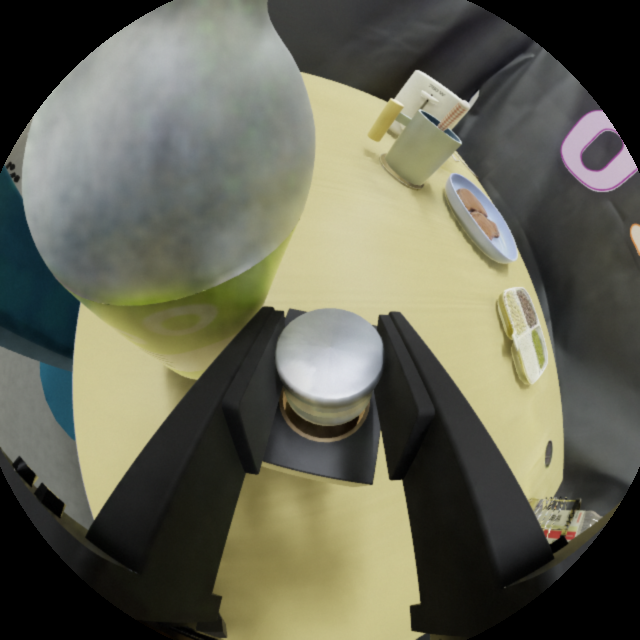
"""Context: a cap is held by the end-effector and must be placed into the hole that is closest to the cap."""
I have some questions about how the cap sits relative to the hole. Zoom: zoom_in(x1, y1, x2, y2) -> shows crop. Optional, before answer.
zoom_in(240, 320, 430, 510)
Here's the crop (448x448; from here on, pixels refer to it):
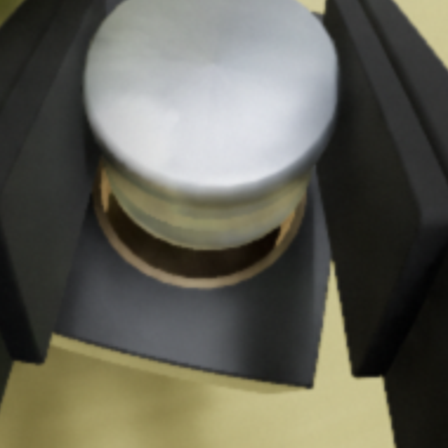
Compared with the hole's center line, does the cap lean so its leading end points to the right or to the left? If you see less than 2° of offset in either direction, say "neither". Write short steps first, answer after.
Leading end at (208, 152)
20 mm back along its center line: (212, 76)
If it were straight, that would be at (223, 76)
The difference has a component of 10.7 px to the left
At about 9.08 px/mm, that's 10.7 / 9.08 = 1.2 mm
Its tail end leans asin(1.2 / 20) = 3° that way, so its leading end points to the right
So: right
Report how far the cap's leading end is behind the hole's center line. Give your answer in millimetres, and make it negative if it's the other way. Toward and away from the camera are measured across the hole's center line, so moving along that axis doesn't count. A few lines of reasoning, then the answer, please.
Leading end at (208, 152), hole at (200, 183)
Gap along the axis ≈ 15.8 mm
Pushed straight in, it lands at (200, 192)
Its miss has a component of 9.1 px toward the viewer
Scale that way ≈ 5.57 px/mm
Offset = 9.1 / 5.57 = 1.6 mm
So: -1.6
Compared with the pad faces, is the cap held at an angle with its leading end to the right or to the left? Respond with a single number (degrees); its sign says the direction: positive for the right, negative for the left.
0
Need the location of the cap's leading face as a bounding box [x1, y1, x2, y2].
[105, 66, 310, 251]
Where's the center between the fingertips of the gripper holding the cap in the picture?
(212, 57)
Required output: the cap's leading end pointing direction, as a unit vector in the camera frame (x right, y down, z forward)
[0.01, 0.64, 0.77]
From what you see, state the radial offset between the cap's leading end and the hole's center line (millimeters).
1.7
